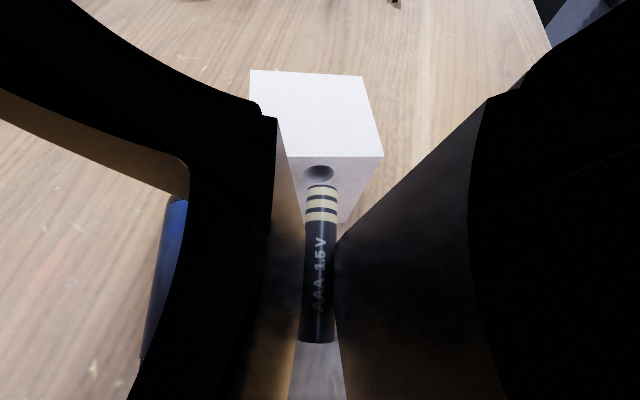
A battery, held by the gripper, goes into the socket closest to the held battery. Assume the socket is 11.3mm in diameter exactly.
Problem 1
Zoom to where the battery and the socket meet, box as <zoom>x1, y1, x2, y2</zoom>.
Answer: <zoom>240, 80, 470, 310</zoom>
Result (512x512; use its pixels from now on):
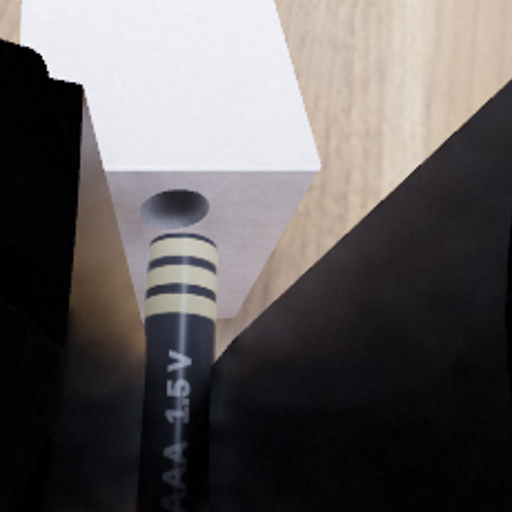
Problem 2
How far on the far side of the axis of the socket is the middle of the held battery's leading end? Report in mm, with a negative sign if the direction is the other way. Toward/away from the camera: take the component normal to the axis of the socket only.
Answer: -3.2
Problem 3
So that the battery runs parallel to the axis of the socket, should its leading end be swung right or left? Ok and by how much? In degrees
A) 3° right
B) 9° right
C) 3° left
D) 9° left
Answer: D
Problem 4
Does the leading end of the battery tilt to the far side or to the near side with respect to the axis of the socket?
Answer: near side
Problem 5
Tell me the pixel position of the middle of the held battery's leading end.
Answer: (183, 239)
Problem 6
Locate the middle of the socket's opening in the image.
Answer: (174, 210)
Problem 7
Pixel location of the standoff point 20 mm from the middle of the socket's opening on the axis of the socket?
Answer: (189, 326)
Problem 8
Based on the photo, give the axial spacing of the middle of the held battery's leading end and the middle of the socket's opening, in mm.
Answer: 7.4 mm
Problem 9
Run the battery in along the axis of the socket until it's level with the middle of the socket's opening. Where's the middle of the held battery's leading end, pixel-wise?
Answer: (178, 198)
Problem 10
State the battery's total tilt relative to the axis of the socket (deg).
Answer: 11°
